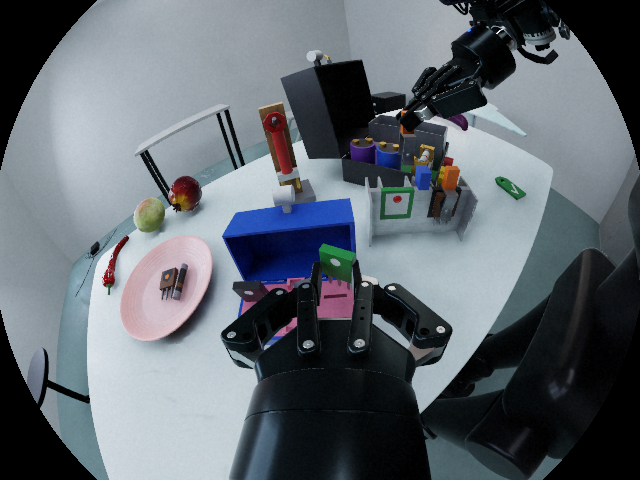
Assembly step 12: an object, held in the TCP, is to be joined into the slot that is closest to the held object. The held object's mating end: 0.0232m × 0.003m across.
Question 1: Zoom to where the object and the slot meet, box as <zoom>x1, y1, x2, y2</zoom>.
<zoom>290, 240, 390, 340</zoom>
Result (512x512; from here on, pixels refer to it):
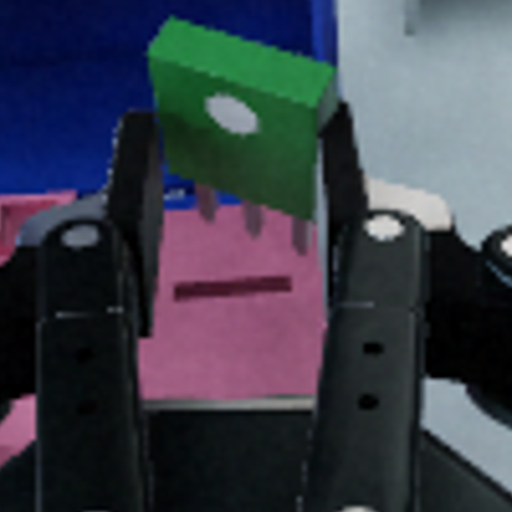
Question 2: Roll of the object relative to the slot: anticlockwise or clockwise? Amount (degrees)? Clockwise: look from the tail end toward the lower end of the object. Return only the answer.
27° clockwise
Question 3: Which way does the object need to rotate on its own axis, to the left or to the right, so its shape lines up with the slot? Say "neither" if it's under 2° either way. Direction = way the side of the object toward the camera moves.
Right
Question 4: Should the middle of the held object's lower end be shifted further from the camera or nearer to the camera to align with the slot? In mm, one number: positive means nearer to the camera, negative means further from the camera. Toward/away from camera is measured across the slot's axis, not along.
1
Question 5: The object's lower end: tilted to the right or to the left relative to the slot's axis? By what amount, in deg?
2° left
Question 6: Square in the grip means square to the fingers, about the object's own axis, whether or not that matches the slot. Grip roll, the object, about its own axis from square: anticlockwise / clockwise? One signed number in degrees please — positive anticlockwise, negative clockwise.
-26
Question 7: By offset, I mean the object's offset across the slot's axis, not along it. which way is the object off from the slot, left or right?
right
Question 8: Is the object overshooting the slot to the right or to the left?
right
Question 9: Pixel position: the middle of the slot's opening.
[231, 287]
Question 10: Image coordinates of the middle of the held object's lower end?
[255, 237]
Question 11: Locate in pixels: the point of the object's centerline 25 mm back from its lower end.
[249, 164]
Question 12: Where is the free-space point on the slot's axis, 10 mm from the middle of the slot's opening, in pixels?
[227, 264]
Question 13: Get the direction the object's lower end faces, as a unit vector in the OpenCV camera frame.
[0.11, 0.69, 0.71]
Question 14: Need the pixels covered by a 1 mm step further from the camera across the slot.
4.2
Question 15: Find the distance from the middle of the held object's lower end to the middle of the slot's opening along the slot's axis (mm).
16
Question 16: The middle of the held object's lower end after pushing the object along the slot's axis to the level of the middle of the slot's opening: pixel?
[260, 277]
